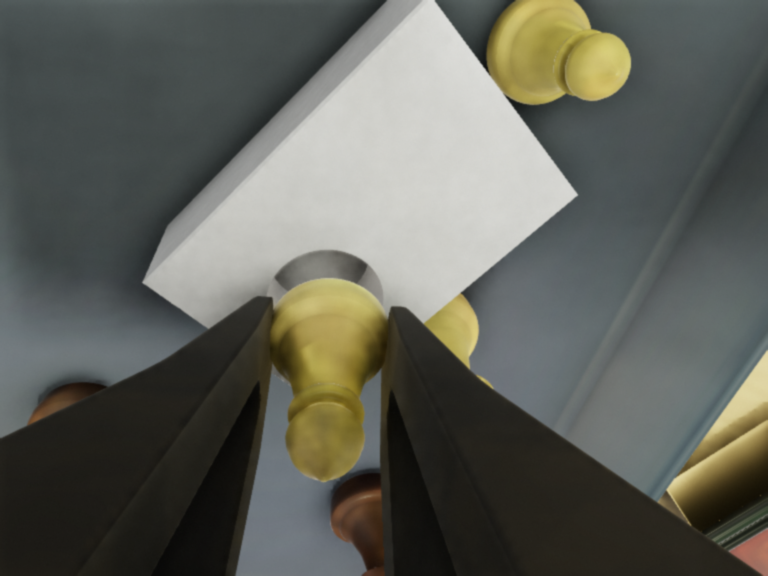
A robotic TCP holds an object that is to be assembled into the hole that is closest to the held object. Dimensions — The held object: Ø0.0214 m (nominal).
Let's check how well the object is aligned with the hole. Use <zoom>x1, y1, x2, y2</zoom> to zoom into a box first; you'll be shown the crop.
<zoom>130, 160, 540, 570</zoom>
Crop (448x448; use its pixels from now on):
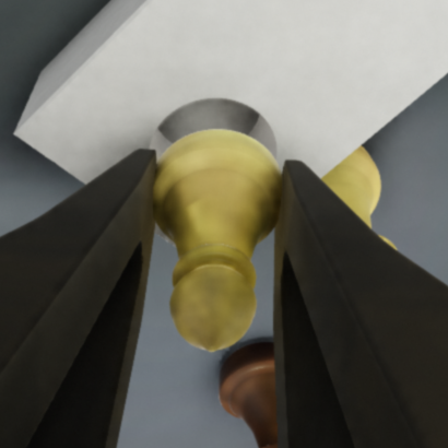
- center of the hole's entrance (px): (214, 155)
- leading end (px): (218, 184)
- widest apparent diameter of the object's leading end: 131 px
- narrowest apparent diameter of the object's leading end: 109 px
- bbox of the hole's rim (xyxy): [149, 98, 277, 207]
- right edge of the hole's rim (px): (276, 147)
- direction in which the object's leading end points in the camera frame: [-0.06, -0.49, 0.87]
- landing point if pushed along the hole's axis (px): (213, 153)
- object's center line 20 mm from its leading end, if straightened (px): (229, 265)
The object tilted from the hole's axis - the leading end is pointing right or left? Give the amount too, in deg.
right, 5.6°
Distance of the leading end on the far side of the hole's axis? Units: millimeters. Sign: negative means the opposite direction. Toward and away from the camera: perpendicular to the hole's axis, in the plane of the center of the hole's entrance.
-0.5
